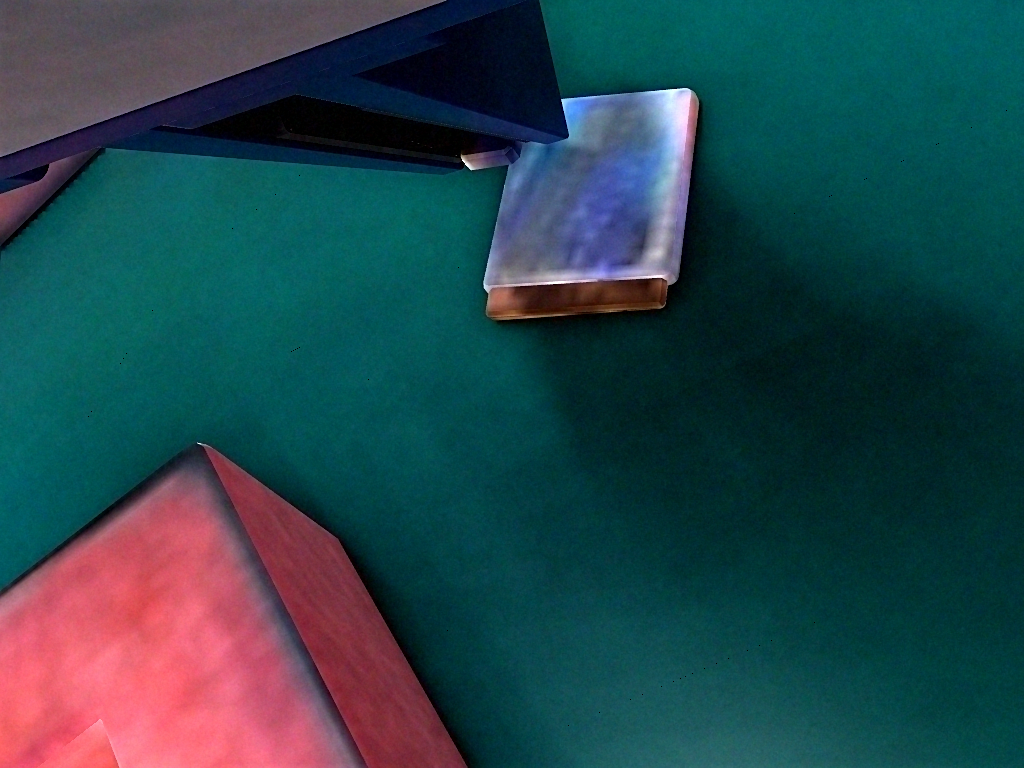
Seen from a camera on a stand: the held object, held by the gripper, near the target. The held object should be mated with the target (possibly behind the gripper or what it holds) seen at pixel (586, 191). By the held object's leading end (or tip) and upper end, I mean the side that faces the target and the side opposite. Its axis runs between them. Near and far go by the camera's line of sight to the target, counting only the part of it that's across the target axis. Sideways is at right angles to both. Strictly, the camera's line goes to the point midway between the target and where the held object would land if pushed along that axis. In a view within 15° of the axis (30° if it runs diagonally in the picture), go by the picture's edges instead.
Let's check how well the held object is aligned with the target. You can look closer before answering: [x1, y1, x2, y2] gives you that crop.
[280, 20, 750, 490]
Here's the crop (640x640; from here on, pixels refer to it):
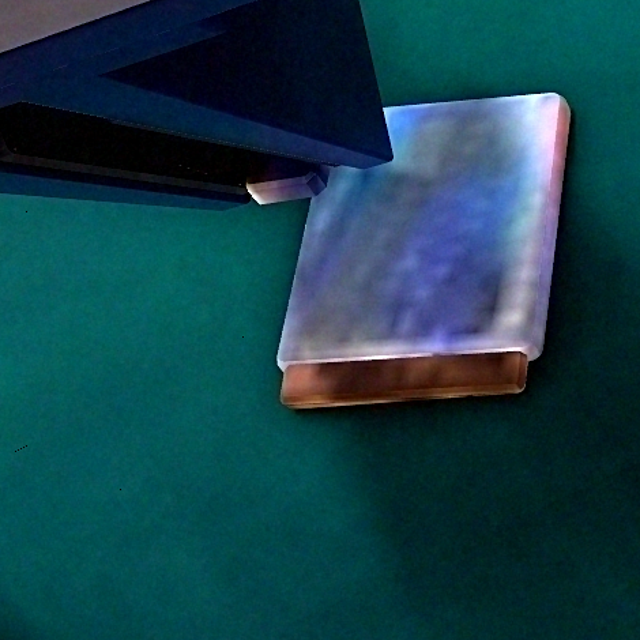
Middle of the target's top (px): [417, 233]
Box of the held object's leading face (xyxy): [252, 91, 347, 205]
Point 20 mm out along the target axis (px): [346, 120]
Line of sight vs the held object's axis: 49 degrees
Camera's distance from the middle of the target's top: 19.9 cm
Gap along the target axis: 13 mm
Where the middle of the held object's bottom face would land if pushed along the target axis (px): [348, 220]
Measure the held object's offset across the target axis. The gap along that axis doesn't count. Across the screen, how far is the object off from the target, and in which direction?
6 mm to the left
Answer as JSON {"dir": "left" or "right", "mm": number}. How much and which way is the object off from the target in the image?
{"dir": "left", "mm": 6}
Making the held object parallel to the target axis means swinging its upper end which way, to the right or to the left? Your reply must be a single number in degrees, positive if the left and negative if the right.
-1
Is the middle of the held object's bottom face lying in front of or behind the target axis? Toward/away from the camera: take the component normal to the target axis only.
Behind
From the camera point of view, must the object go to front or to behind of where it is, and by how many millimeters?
To front, 7 mm
